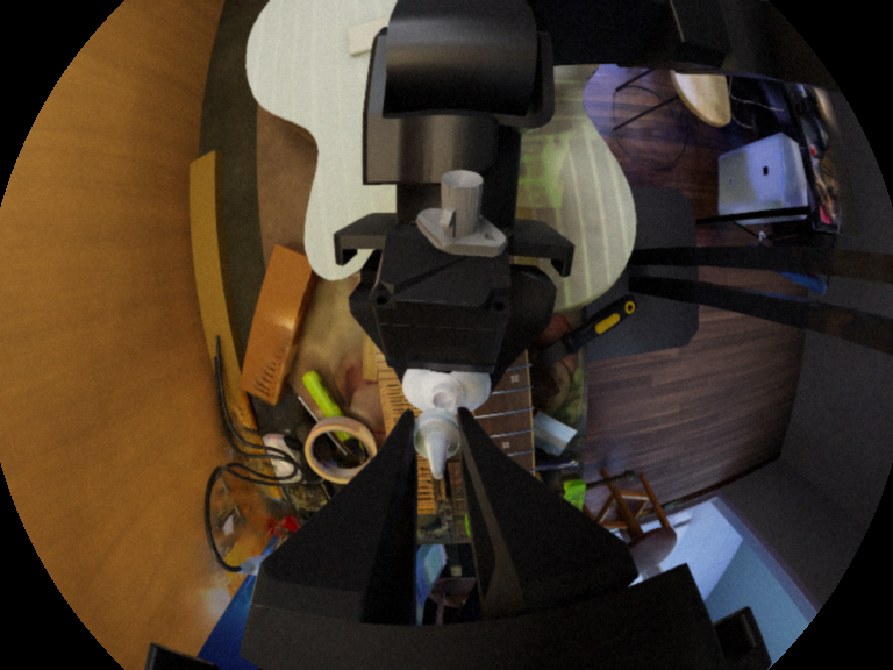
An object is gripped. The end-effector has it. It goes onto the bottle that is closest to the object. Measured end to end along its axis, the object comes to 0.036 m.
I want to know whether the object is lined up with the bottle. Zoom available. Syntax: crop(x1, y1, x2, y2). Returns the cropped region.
crop(330, 350, 540, 560)
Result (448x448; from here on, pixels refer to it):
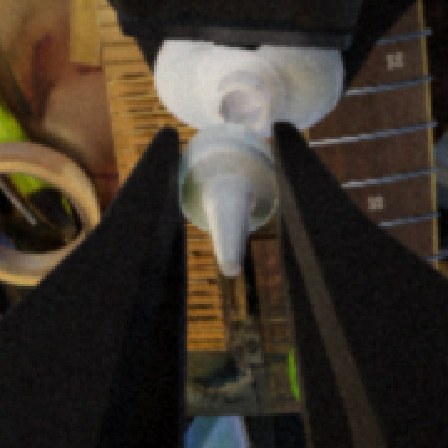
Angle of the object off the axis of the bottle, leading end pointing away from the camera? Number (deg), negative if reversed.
9
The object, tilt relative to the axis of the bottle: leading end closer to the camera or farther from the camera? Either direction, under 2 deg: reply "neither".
farther
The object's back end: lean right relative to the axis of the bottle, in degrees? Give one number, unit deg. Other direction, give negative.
4
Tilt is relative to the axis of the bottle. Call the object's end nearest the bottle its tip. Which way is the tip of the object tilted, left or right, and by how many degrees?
Left, 4 degrees
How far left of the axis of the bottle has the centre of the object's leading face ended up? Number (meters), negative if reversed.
0.0007
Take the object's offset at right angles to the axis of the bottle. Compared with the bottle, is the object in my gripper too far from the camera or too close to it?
It's too close to the camera.
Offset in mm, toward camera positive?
2.2 mm
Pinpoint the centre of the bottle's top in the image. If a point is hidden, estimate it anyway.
[240, 109]
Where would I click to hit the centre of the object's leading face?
[227, 169]
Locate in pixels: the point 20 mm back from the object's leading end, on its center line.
[229, 217]
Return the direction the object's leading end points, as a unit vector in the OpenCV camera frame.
[-0.04, -0.06, 1.00]
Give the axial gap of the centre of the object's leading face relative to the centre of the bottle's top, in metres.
0.0304
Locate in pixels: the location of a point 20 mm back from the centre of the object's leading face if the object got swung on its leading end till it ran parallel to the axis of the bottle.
[217, 234]
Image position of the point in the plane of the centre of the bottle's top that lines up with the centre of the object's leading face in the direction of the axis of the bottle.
[239, 99]
